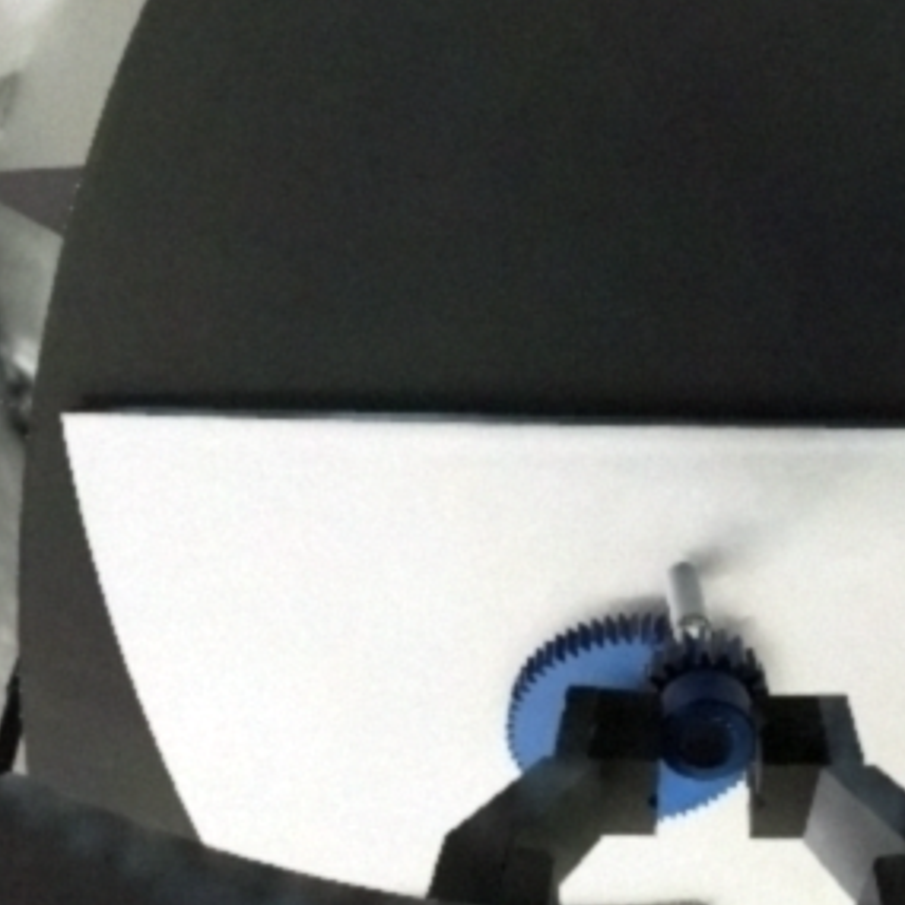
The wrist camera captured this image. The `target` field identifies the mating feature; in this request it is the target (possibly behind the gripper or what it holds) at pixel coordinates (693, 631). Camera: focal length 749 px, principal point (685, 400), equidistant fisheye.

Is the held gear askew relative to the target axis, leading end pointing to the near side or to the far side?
far side

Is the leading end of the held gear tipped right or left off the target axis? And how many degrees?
right, 3 degrees

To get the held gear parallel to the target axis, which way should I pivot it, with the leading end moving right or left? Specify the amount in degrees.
left, 3 degrees
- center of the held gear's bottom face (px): (702, 681)
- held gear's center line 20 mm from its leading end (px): (706, 740)
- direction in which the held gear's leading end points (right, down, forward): [-0.01, -0.10, 1.00]
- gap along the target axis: 18.9 mm
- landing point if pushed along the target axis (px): (691, 623)
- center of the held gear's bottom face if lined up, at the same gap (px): (704, 690)
